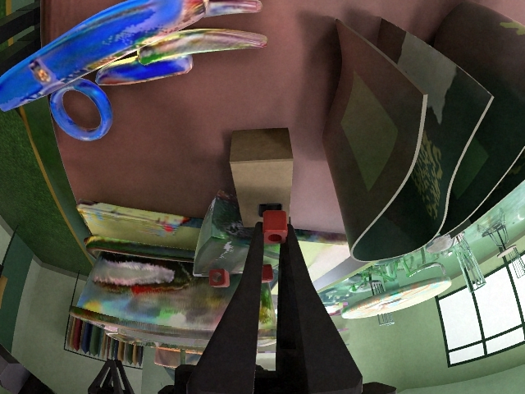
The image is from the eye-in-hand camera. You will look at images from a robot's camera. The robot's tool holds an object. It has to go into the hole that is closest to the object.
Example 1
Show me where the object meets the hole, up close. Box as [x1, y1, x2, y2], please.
[210, 140, 310, 240]
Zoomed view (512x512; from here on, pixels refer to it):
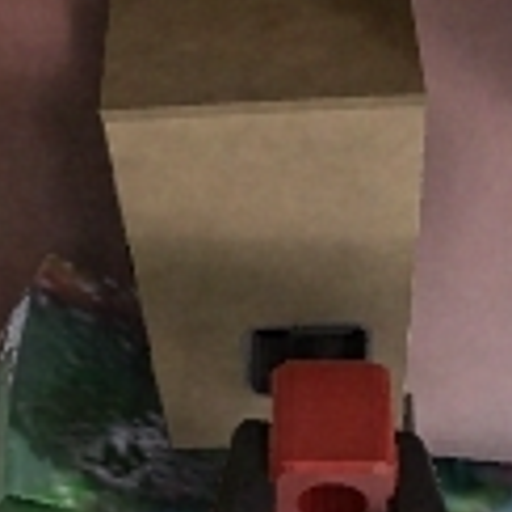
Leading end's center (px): (330, 393)
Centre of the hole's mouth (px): (307, 362)
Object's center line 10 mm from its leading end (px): (331, 484)
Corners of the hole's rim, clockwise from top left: (244, 330), (368, 324), (365, 391), (251, 397)
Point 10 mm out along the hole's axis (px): (312, 452)
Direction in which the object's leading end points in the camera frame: [0.02, -0.74, 0.67]
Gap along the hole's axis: 4.8 mm
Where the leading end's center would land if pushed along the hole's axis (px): (327, 351)
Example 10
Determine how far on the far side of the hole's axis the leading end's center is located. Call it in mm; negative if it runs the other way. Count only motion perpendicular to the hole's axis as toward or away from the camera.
-1.7
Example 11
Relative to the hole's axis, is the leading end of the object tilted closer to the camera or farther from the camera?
Farther
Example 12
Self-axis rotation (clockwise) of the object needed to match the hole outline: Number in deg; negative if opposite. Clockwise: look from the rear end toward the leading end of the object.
-2
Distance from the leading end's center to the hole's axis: 2.6 mm
